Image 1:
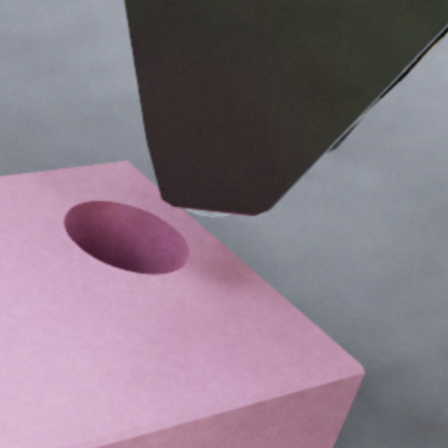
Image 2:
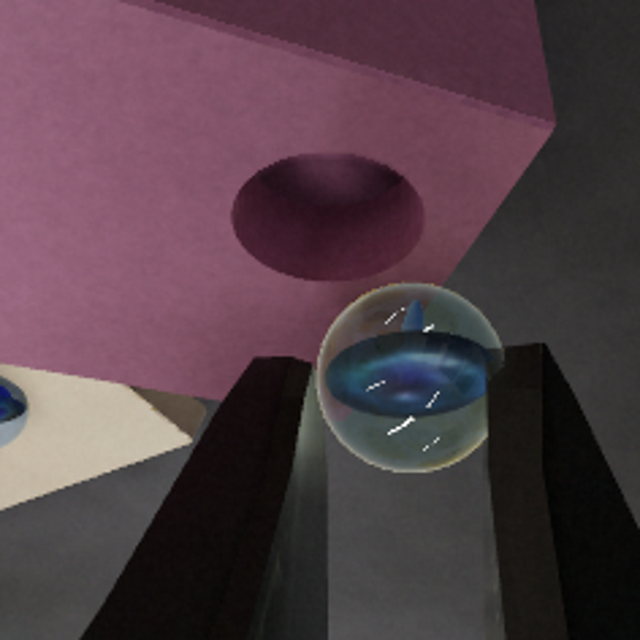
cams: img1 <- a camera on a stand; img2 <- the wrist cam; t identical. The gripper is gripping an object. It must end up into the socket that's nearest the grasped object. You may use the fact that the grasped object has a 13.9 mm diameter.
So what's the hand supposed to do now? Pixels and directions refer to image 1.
Tilt the object's tail end 2° left, pivoting on its leading end. Shift the object 5.8 mm left and 4.1 mm to the near side. Then guide it straight in.
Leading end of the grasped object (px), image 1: (194, 205)
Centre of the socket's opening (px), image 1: (127, 236)
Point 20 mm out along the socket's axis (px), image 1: (183, 81)
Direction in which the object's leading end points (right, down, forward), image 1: [-0.38, 0.85, 0.36]
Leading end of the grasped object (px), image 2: (406, 299)
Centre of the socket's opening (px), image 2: (329, 222)
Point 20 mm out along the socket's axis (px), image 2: (329, 456)
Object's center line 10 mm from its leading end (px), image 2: (414, 414)
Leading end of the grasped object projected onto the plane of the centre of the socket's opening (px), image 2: (404, 256)
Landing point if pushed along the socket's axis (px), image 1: (182, 237)
